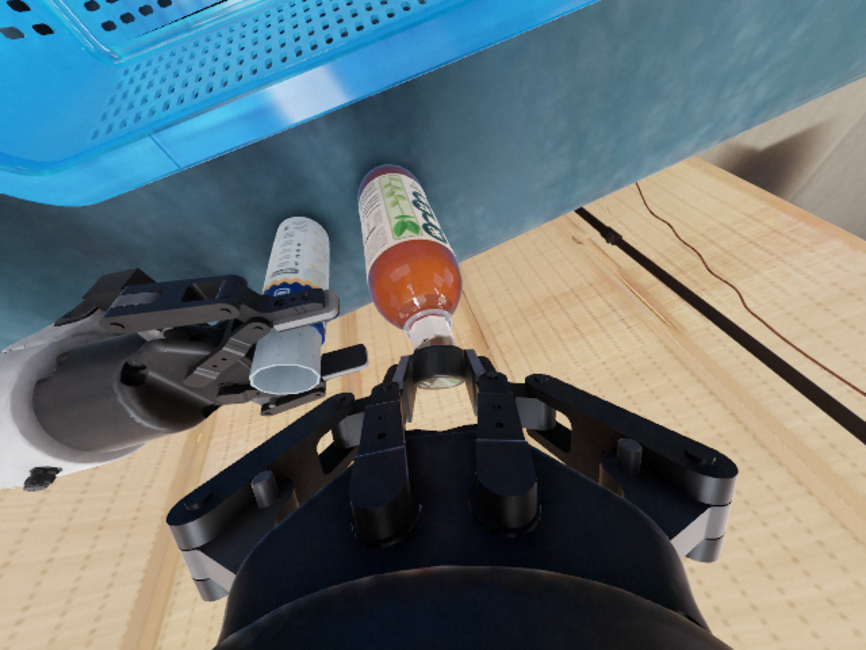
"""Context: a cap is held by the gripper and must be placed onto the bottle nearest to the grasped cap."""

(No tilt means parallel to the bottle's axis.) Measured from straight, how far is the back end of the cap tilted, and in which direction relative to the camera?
9.1°, away from the camera
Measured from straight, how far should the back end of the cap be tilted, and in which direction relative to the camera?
9.1°, toward the camera
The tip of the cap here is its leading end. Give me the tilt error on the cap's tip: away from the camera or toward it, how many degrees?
Toward the camera, 9.1°
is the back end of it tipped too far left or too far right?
left
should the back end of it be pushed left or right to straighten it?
right
